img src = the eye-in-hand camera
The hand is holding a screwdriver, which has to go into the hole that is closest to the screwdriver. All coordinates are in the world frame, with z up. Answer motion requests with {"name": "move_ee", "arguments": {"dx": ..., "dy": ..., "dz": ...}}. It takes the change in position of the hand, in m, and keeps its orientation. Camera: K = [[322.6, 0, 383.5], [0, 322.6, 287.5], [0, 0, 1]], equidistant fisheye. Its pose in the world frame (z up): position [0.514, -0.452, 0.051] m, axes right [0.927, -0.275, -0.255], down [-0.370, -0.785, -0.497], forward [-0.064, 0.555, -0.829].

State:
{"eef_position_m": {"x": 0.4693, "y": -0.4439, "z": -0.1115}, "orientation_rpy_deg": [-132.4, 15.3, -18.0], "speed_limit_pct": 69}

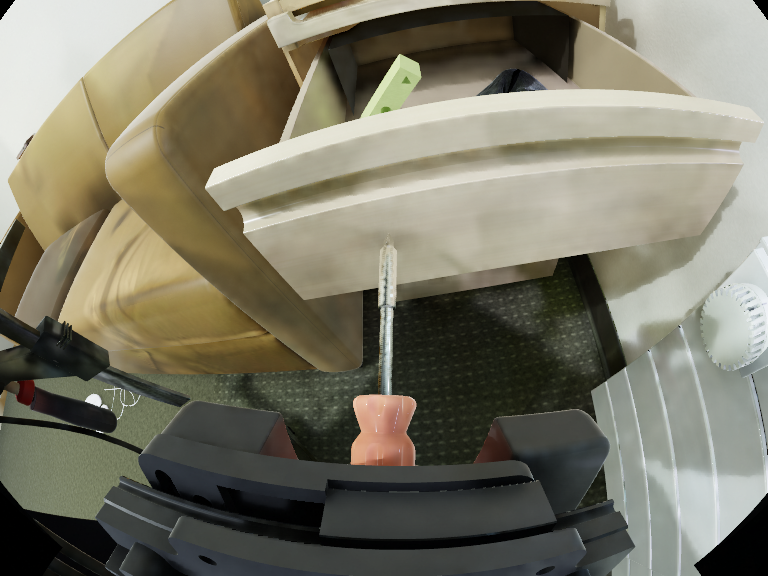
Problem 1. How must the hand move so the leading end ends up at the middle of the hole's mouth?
{"name": "move_ee", "arguments": {"dx": 0.0419, "dy": 0.1440, "dz": 0.0010}}
